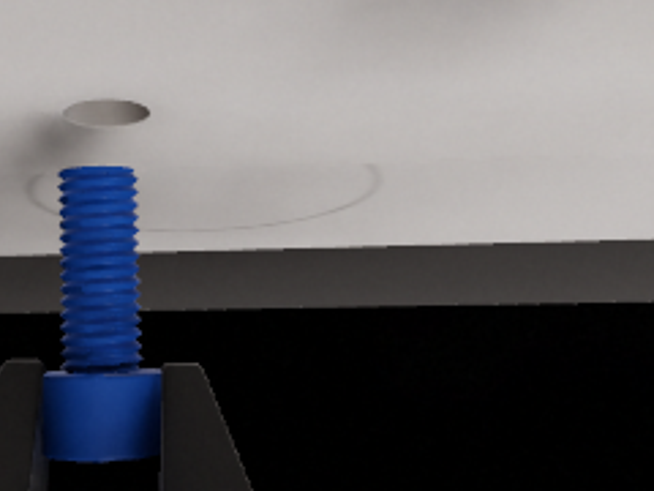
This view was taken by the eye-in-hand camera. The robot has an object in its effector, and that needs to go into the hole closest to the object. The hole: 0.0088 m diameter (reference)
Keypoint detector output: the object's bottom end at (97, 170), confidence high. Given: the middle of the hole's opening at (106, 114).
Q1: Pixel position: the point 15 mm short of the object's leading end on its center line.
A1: (100, 319)

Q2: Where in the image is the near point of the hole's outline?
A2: (106, 100)

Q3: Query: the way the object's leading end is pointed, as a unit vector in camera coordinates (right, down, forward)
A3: [-0.02, -0.99, 0.10]

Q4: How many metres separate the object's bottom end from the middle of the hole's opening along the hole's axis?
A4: 0.0070 m

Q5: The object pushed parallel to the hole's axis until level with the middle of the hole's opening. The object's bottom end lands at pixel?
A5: (97, 105)

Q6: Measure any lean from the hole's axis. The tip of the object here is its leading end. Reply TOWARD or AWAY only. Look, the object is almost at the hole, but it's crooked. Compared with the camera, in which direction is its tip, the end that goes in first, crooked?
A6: TOWARD

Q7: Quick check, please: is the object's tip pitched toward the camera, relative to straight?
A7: Yes

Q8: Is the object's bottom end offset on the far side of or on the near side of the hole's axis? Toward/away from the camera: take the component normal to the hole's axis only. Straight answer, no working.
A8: near side

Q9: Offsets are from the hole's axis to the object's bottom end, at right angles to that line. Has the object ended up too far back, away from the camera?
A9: No

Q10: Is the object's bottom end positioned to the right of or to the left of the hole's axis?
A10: left

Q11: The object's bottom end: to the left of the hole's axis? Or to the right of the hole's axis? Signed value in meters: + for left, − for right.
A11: 0.0009

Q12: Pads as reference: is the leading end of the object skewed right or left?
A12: left
